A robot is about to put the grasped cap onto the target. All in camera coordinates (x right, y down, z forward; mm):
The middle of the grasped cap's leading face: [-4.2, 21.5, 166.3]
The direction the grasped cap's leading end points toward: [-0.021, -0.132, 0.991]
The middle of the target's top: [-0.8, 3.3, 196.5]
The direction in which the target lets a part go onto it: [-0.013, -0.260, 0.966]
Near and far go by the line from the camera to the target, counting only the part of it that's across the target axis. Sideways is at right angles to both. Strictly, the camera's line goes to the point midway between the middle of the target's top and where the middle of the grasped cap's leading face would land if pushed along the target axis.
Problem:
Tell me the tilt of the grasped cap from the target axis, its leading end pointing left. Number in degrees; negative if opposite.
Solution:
0
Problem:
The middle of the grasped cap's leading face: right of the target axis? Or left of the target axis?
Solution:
left
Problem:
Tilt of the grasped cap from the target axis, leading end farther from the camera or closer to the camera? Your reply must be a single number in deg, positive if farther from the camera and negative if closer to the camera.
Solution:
7
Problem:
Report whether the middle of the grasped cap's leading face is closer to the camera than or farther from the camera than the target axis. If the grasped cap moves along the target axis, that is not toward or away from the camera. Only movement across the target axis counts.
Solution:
farther
